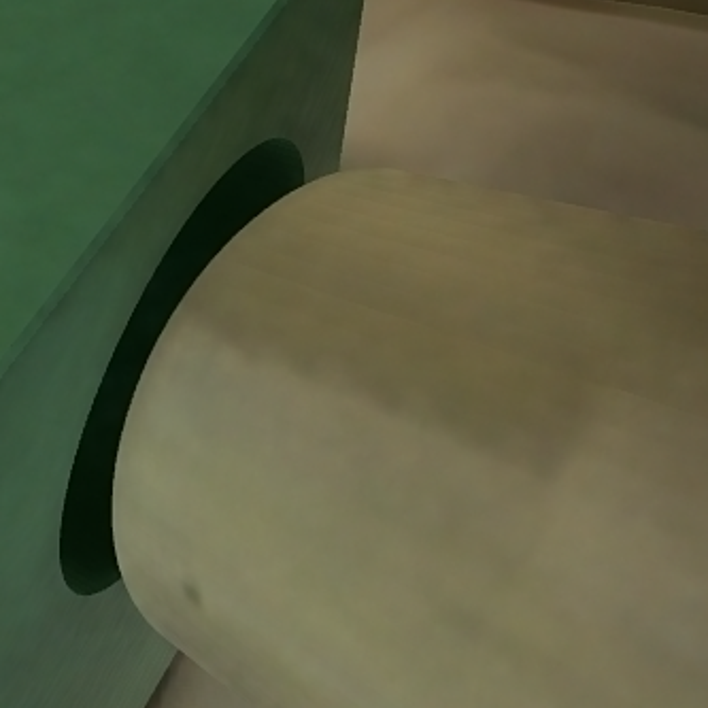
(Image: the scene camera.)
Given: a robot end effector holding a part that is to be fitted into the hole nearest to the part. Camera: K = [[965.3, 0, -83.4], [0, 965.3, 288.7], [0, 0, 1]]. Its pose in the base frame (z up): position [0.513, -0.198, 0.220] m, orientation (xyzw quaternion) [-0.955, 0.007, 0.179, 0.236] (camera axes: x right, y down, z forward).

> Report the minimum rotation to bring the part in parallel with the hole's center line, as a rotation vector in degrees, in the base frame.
[12, 20, 9]
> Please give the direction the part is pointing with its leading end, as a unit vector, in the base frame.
[-0.71, 0.59, -0.38]
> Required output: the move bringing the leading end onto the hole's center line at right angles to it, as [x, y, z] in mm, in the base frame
[-0.3, -0.5, -0.3]
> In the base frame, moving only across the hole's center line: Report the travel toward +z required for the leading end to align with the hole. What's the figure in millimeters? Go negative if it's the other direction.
-0.3
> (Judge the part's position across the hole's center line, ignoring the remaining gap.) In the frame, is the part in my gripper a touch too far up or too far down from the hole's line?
up
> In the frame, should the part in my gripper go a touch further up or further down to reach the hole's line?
down
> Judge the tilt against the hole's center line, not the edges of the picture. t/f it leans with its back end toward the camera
true
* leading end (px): x=311, y=421
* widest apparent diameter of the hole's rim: 500 px
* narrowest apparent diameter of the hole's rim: 136 px
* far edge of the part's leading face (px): x=429, y=478
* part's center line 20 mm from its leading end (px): x=471, y=498
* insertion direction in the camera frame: [-0.77, -0.37, 0.52]
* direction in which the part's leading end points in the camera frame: [-0.49, -0.28, 0.83]
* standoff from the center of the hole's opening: 14.9 mm
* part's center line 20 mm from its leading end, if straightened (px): x=490, y=501
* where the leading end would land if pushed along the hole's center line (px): x=196, y=370
